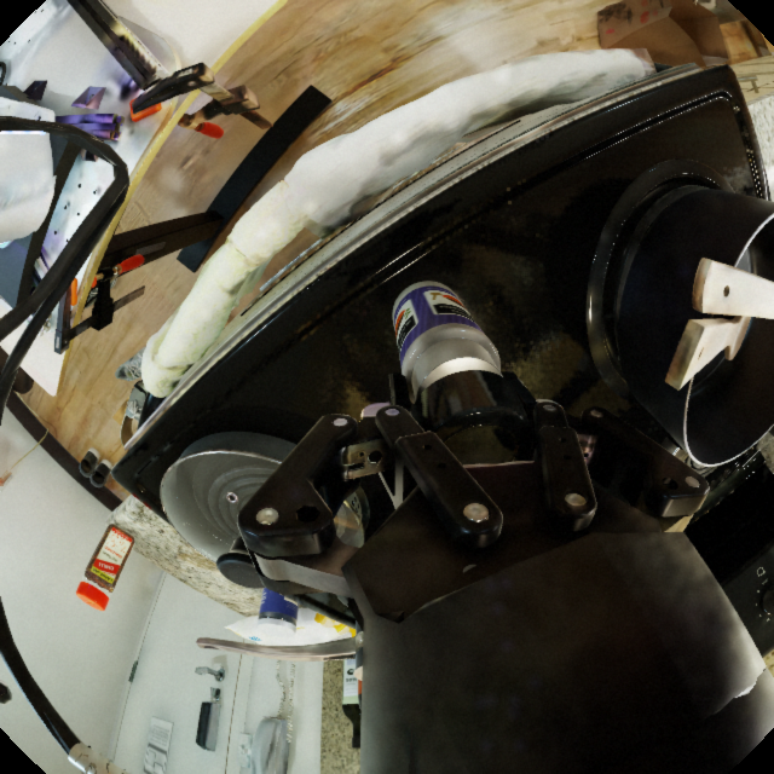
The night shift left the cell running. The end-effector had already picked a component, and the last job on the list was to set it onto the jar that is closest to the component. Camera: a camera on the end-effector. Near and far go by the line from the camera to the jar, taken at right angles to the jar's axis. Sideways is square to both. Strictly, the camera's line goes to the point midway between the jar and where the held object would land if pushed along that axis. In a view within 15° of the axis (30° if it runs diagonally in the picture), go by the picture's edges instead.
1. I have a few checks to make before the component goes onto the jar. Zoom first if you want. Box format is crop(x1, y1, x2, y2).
crop(330, 310, 520, 500)
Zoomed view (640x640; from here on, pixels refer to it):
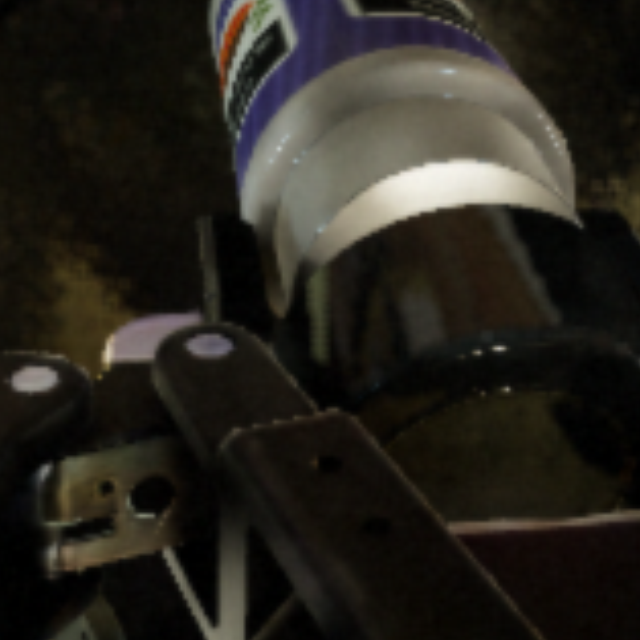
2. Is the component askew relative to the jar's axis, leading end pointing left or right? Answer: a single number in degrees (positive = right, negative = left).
3
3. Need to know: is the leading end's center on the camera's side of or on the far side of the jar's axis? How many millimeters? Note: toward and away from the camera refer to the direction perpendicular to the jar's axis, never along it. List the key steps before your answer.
Leading end at (456, 353), jar at (444, 299)
Gap along the axis ≈ 7.5 mm
Pushed straight on, it lands at (443, 319)
Its miss has a component of 17.9 px away from the camera
Scale that way ≈ 6.5 px/mm
Offset = 17.9 / 6.5 = 2.8 mm
So: Far side, 2.8 mm
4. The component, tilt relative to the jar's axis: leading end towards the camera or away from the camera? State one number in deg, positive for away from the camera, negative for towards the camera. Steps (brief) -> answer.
If it were straight, the component would be seen about 38° from end-on
It's seen about 45° from end-on
Its rear end leans 45 - 38 = 7° away from the camera, so its leading end points towards the camera
So: -7
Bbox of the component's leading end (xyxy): [271, 201, 633, 477]
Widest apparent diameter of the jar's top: 308 px
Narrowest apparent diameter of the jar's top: 251 px
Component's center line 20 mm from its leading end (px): (491, 478)
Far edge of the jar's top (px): (487, 410)
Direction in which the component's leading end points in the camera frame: [-0.03, -0.62, 0.78]
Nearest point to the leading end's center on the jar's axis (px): (458, 333)
